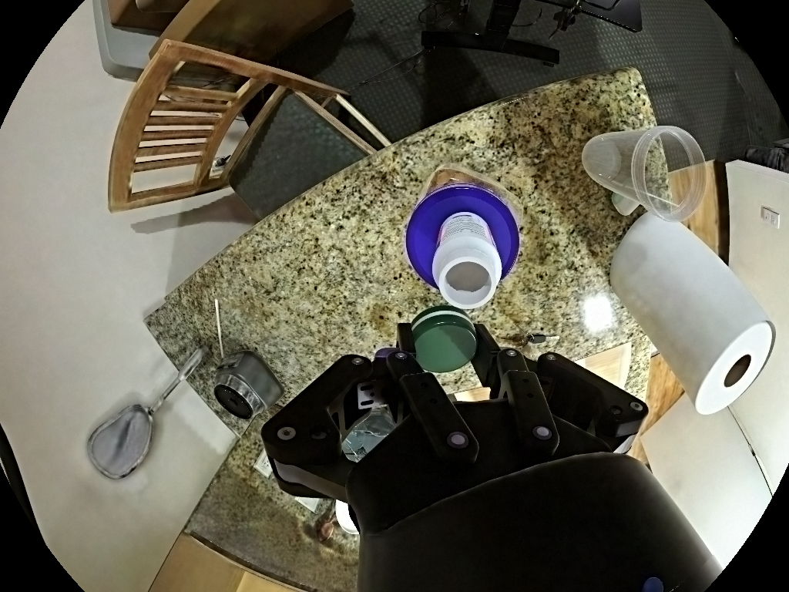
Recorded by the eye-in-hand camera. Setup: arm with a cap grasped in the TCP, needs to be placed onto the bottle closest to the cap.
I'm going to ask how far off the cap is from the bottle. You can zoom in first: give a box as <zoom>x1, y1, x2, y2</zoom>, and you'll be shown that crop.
<zoom>350, 190, 520, 360</zoom>
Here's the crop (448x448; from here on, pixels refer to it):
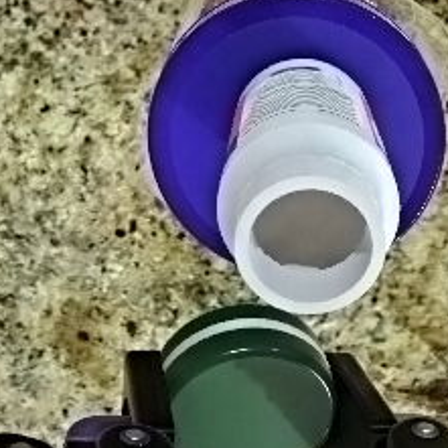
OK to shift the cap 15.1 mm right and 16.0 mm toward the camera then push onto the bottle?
No. Tilt the cap's back end 11° left and 4° toward the camera, pivoting on its leading end. Then make that move, and slide it straight on.
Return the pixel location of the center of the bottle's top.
(310, 248)
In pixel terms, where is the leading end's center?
(240, 376)
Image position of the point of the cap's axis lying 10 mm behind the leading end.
(245, 406)
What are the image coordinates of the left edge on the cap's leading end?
(153, 382)
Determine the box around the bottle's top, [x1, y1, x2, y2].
[233, 175, 386, 314]
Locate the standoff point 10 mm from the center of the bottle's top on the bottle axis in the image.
(311, 266)
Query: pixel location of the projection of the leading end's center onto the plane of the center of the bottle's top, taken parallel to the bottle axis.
(248, 302)
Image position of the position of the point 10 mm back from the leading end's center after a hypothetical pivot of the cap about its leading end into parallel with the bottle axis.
(236, 403)
